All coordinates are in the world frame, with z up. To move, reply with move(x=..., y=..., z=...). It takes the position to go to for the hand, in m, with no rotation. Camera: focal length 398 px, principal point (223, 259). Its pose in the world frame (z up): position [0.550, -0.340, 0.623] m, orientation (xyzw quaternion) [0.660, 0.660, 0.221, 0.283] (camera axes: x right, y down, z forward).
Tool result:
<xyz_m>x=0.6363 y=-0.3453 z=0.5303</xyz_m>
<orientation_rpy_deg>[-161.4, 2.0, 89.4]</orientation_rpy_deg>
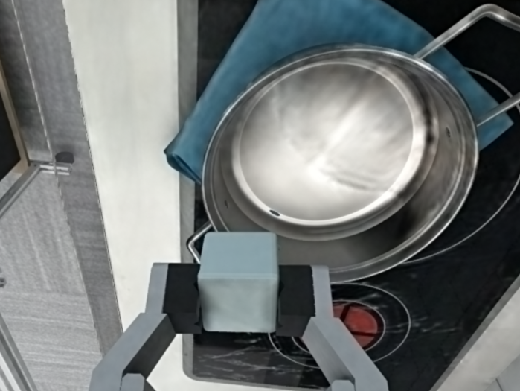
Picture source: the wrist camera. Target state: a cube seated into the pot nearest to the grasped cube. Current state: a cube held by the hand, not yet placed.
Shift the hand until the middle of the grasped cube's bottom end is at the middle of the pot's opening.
move(x=0.6270, y=-0.3125, z=0.5009)
